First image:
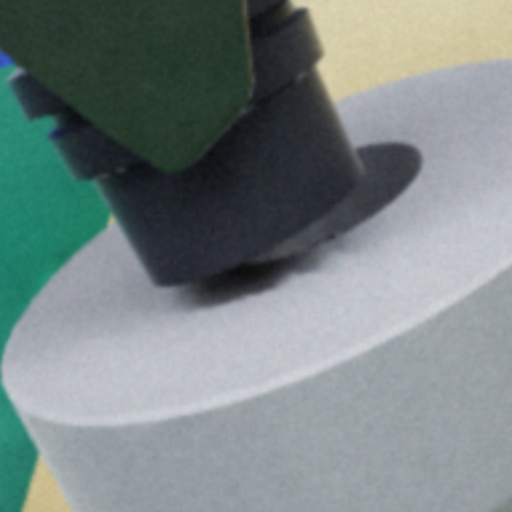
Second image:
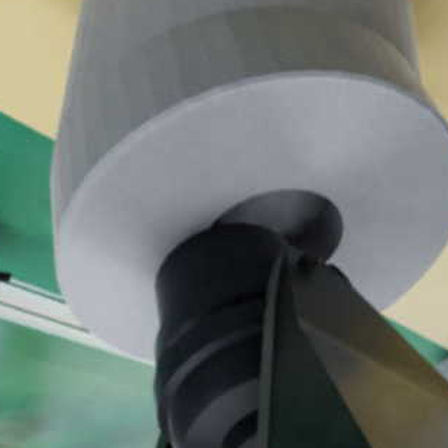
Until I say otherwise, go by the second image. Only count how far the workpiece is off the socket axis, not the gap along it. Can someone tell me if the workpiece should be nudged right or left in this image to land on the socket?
It should be nudged right.
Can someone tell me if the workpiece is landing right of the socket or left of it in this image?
It's landing left of it.
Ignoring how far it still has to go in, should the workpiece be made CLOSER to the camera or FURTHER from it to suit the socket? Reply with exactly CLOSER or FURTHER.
CLOSER
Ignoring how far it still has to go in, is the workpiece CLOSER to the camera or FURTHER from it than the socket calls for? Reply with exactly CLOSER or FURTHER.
FURTHER
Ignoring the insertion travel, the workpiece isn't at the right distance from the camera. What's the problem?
It's too far from the camera.
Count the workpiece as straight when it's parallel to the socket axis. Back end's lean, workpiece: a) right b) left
a
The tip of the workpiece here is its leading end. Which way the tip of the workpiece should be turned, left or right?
It should be turned to the right.
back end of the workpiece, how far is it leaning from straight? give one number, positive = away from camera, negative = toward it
-6°
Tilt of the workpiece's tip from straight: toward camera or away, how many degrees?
Away, 6°
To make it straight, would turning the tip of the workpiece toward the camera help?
Yes
